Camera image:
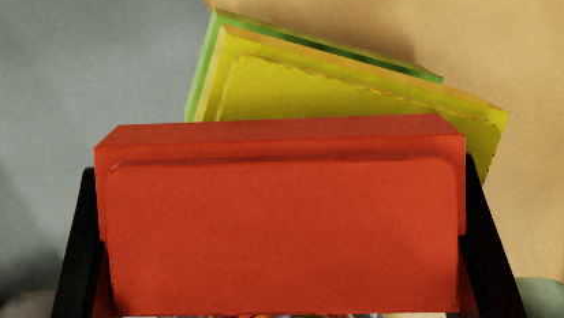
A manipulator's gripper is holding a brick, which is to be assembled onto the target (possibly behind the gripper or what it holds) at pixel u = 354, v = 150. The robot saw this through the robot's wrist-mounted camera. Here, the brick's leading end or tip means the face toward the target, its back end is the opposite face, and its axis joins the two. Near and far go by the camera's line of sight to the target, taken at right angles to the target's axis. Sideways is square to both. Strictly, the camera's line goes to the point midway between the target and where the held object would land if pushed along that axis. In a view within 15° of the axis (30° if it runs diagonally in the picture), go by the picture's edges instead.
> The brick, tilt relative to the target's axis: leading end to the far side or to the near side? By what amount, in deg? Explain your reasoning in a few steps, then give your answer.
Leading end at x=278, y=196
20 mm back along its center line: x=278, y=231
If it were straight, that would be at x=294, y=237
The difference has a component of 12.2 px to the near side
At about 5.42 px/mm, that's 12.2 / 5.42 = 2.3 mm
Its back end leans asin(2.3 / 20) = 7° that way, so its leading end points to the far side
Answer: Far side, 7 degrees
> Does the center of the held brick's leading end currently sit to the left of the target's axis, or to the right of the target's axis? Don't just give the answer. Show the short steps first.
Leading end at x=278, y=196, target at x=354, y=150
Gap along the axis ≈ 5.7 mm
Pushed straight on, it lands at x=274, y=186
Its miss has a component of 87.2 px left
Scale that way ≈ 4.81 px/mm
Offset = 87.2 / 4.81 = 18.1 mm
Answer: Left
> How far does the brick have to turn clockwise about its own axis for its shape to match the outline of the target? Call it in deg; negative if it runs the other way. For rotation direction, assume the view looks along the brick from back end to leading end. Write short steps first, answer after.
Across its leading end, its midline runs from x=121, y=200 to x=440, y=191
Matched to the target, that would run from x=126, y=150 to x=432, y=243
So it's rolled about 19° counterclockwise
Answer: 19
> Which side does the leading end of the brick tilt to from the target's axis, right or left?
Right
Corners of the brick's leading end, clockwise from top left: x=116, y=124, x=439, y=112, x=441, y=268, x=127, y=274
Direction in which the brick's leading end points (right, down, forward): [0.08, -0.13, 0.99]
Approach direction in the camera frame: [-0.05, -0.19, 0.98]
